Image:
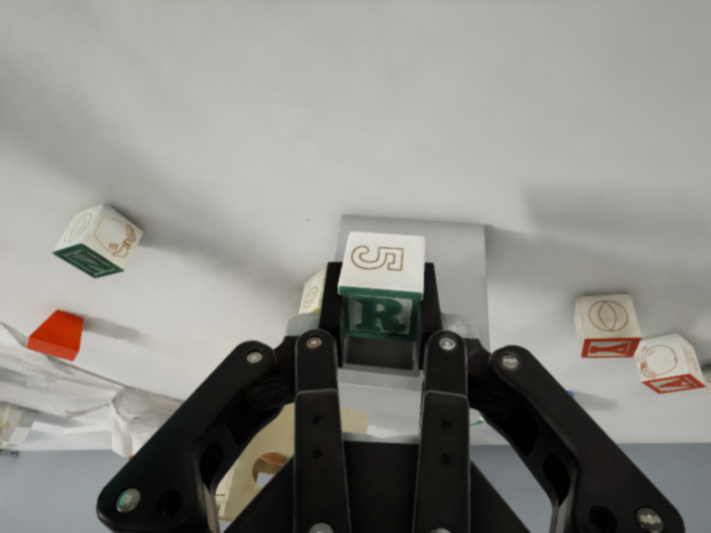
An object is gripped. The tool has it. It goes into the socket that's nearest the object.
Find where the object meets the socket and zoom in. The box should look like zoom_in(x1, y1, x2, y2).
zoom_in(290, 210, 460, 380)
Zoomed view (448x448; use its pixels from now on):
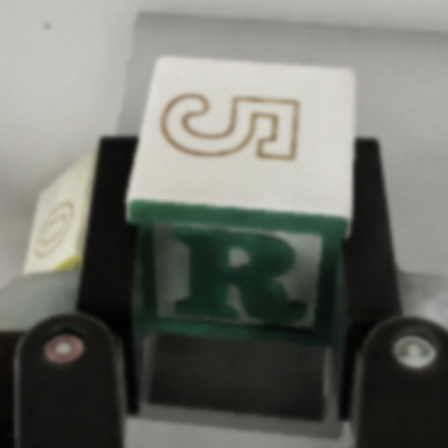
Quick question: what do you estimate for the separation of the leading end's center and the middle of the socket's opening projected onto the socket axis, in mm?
19.6 mm
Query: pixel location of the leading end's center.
(242, 264)
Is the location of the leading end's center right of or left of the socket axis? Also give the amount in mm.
right, 0.1 mm
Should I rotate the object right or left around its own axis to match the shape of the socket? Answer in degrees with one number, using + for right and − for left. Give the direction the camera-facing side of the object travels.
0
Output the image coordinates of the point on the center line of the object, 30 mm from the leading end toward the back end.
(246, 130)
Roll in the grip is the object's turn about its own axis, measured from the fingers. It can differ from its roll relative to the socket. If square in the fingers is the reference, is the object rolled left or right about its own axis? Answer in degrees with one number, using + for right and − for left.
-5
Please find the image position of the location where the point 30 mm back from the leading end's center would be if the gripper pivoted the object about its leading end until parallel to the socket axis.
(245, 163)
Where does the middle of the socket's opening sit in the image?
(240, 327)
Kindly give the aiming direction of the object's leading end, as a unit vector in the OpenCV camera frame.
[0.03, 0.71, 0.70]
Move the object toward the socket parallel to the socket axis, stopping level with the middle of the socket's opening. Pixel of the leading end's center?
(241, 317)
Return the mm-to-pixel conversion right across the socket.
5.8
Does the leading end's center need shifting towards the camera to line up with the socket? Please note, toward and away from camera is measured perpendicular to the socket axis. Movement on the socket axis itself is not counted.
yes
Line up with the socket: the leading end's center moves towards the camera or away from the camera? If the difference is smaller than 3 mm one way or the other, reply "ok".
ok
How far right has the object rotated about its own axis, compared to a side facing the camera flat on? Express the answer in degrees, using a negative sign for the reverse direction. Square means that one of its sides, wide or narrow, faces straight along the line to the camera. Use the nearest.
-4
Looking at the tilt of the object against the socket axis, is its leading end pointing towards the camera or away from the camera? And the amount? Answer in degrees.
towards, 12°
